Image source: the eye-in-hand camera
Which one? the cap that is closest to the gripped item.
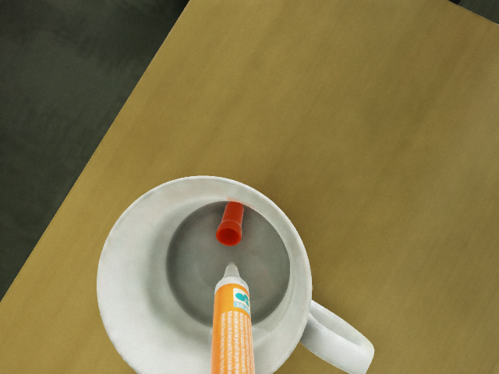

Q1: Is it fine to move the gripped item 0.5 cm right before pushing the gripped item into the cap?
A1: No. That move goes the wrong way. Tilt the gripped item's rear end 5.6 deg left and 16.6 deg away from the camera, pivoting on its leading end. Shift the gripped item 0.5 cm left. Then guide it straight in.
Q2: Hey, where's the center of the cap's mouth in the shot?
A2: (228, 236)
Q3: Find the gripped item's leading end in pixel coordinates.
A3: (231, 264)
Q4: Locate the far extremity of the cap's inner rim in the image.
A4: (227, 244)
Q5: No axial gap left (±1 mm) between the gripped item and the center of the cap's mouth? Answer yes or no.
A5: No
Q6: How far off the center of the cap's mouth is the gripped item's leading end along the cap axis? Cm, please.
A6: 1.9 cm
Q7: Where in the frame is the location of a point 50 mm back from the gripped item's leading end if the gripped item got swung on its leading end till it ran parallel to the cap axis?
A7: (215, 347)
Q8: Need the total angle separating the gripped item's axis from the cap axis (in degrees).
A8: 17.5 deg
